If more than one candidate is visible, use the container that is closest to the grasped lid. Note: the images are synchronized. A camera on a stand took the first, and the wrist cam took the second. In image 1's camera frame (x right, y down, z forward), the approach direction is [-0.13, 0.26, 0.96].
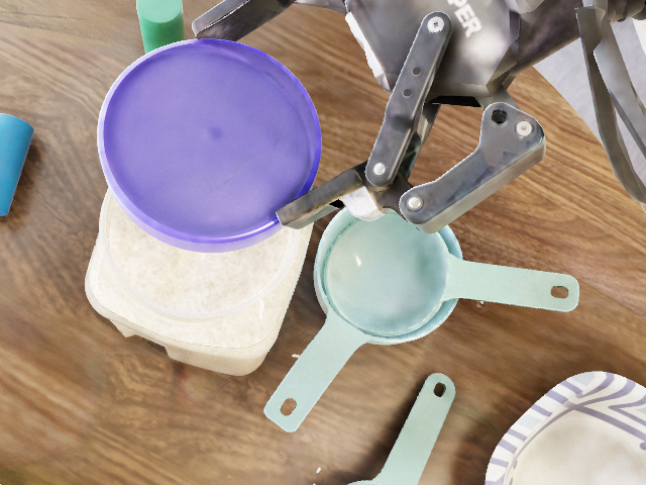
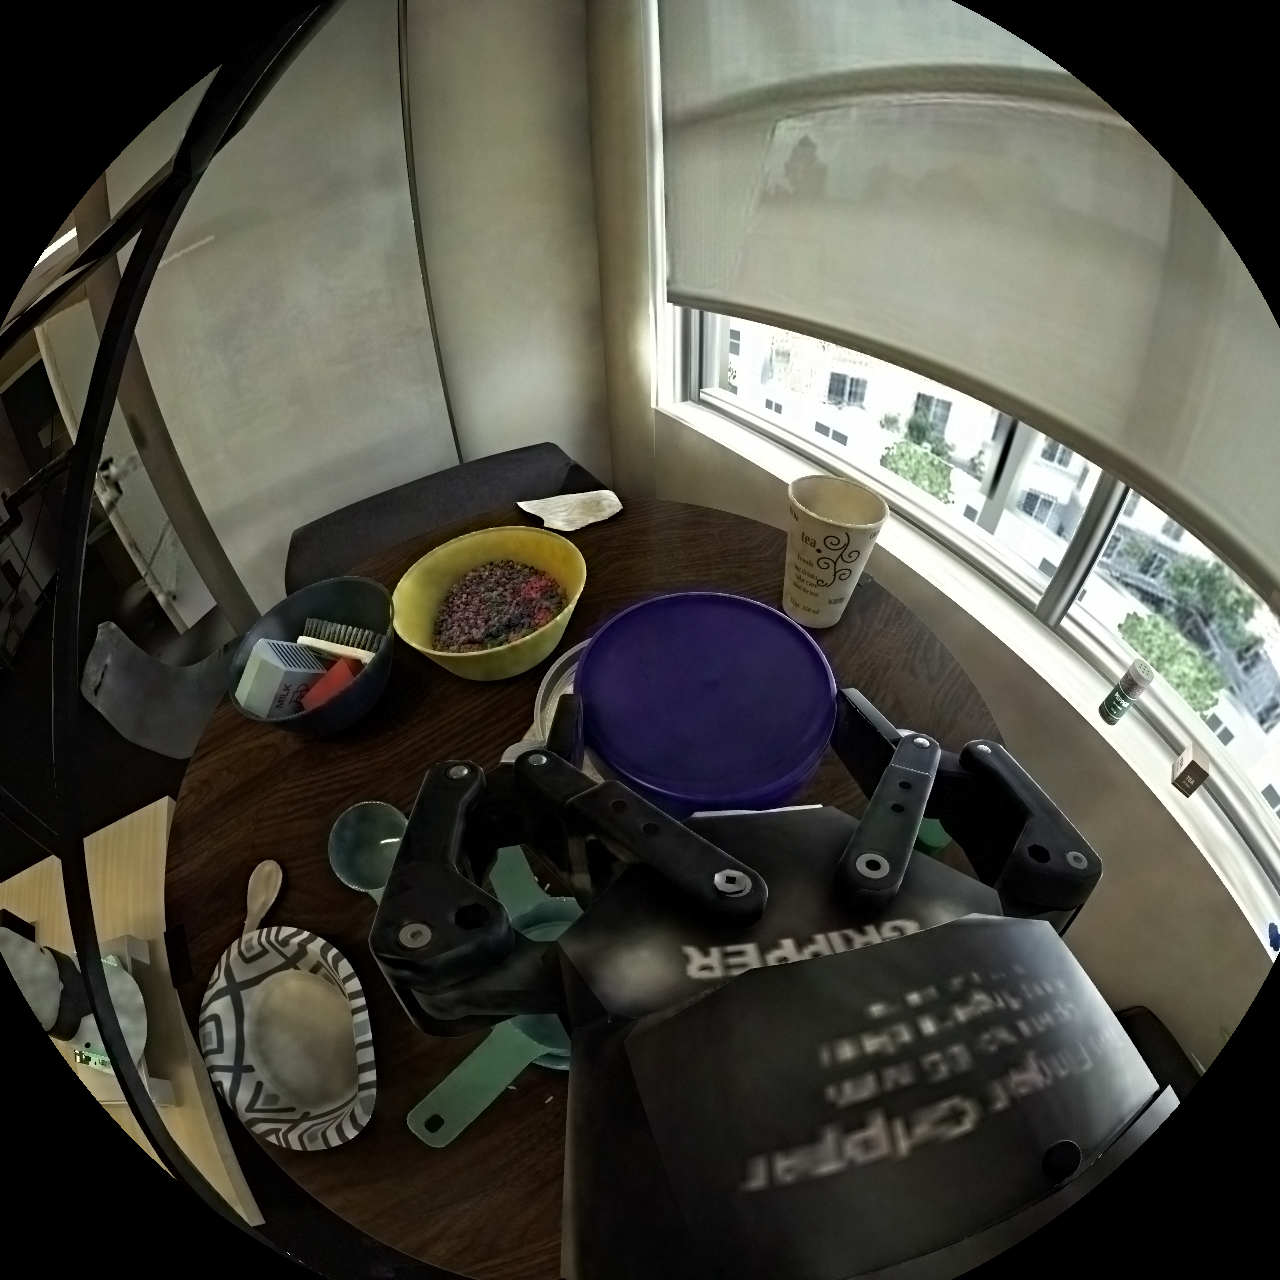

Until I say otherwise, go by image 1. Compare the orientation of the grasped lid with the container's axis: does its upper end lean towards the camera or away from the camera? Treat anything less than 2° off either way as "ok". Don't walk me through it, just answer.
ok
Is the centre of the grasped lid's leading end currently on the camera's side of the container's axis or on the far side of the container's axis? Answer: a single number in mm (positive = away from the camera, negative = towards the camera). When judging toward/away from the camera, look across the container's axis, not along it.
+27.6
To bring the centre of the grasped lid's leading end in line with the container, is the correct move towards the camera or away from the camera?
Towards
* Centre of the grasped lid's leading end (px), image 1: (211, 149)
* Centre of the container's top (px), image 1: (202, 220)
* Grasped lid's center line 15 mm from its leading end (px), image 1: (211, 134)
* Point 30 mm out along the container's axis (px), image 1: (199, 198)
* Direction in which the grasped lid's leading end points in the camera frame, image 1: [-0.15, 0.27, 0.95]
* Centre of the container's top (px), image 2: (639, 701)
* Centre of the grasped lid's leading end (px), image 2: (705, 705)
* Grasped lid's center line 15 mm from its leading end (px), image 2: (709, 679)
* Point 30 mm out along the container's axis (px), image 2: (637, 650)
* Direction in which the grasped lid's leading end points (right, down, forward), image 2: [0.02, 0.69, 0.72]
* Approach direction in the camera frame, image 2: [0.02, 0.70, 0.71]
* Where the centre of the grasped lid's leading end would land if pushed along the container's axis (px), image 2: (702, 728)
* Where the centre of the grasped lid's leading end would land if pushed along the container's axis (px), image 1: (212, 162)
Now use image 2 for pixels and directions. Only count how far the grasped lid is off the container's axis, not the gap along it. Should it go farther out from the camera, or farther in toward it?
Farther out from the camera, 12.2 mm.
